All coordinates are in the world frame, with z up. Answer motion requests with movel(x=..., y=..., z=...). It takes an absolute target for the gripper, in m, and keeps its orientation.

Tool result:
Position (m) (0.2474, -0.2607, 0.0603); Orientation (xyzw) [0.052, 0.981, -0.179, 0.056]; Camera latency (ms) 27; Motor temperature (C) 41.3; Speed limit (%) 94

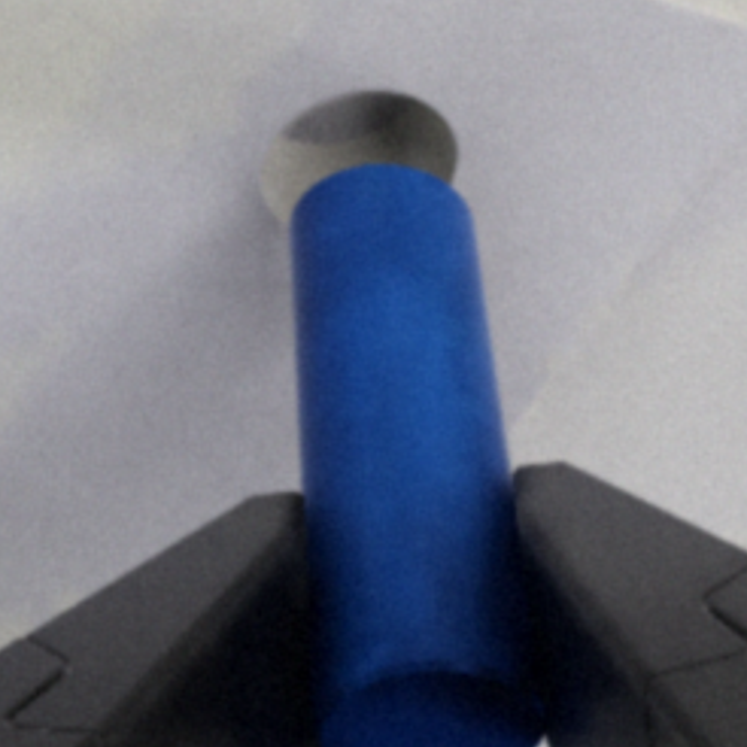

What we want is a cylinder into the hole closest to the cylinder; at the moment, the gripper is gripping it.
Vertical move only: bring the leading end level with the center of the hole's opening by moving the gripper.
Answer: movel(x=0.2474, y=-0.2607, z=0.0505)
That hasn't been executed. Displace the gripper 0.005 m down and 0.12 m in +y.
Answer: movel(x=0.2474, y=-0.1407, z=0.0553)
